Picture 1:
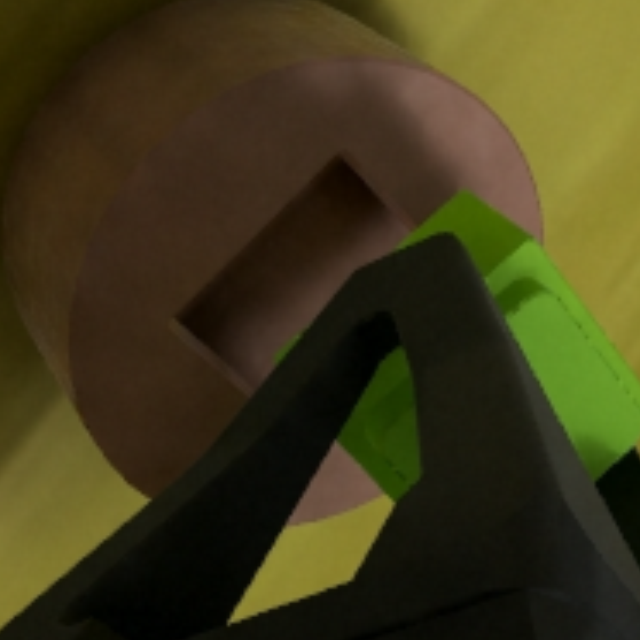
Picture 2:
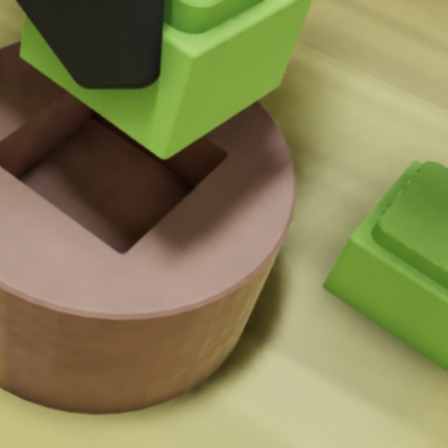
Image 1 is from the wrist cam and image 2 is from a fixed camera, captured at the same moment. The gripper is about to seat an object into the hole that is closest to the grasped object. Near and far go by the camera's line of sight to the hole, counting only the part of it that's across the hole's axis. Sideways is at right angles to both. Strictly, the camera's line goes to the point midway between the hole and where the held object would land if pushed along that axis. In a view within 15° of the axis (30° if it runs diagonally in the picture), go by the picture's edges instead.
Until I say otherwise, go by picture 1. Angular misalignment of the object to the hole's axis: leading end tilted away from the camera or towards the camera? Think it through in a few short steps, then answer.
If it were straight, the object would be seen about 40° from end-on
It's seen about 34° from end-on
Its rear end leans 40 - 34 = 6° towards the camera, so its leading end points away from the camera
=> away

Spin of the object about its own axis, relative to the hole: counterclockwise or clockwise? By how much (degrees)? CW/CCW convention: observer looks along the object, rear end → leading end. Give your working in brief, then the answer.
Across its leading end, its midline runs from (344, 437) to (528, 271)
Matched to the hole, that would run from (349, 442) to (524, 265)
So it's rolled about 4° clockwise
=> 4 degrees clockwise

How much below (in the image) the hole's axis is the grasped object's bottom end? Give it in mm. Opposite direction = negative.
-5.5
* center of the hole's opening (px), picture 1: (328, 305)
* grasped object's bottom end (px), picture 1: (437, 353)
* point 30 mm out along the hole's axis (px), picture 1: (428, 405)
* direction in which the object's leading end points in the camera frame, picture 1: [-0.44, -0.30, 0.85]
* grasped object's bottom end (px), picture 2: (152, 71)
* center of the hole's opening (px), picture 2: (109, 154)
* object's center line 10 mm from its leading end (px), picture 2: (164, 20)
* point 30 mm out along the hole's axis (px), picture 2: (129, 30)
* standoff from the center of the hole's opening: 24.6 mm
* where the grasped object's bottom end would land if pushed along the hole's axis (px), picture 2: (132, 168)
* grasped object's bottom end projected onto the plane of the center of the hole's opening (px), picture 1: (355, 276)
